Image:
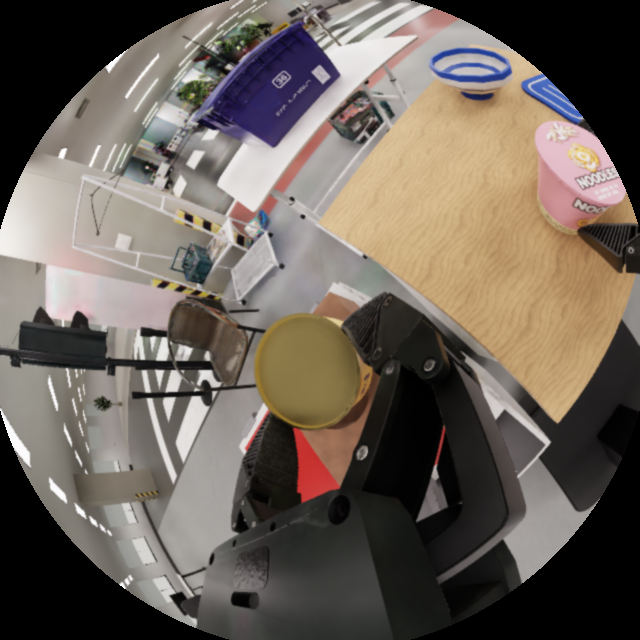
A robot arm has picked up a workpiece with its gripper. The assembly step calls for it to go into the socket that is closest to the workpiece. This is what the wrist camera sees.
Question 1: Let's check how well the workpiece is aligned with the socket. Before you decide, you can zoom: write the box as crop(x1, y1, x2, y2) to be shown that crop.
crop(190, 240, 440, 490)
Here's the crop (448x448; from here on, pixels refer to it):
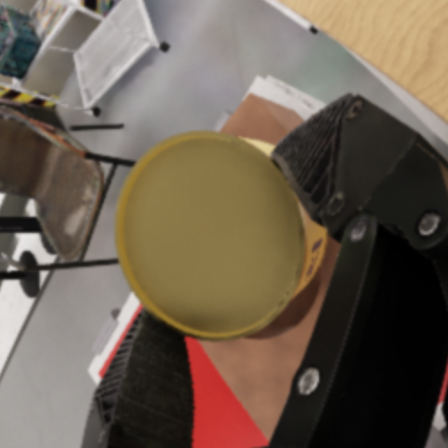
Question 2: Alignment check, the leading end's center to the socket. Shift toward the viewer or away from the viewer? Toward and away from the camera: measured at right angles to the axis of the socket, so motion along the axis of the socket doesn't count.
away
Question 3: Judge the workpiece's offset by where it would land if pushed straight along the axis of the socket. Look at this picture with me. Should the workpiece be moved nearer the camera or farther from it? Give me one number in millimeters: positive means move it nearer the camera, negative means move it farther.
-8.6 mm
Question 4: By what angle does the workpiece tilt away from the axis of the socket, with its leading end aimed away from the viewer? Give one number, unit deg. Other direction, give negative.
11.4
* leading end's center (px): (242, 226)
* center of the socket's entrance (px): (246, 260)
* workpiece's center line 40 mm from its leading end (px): (198, 239)
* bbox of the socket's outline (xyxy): [186, 179, 322, 339]
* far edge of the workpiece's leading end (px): (171, 238)
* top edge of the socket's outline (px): (235, 181)
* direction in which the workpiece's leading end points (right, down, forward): [0.40, 0.07, 0.91]
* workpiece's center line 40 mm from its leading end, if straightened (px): (178, 230)
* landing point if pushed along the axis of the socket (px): (257, 224)
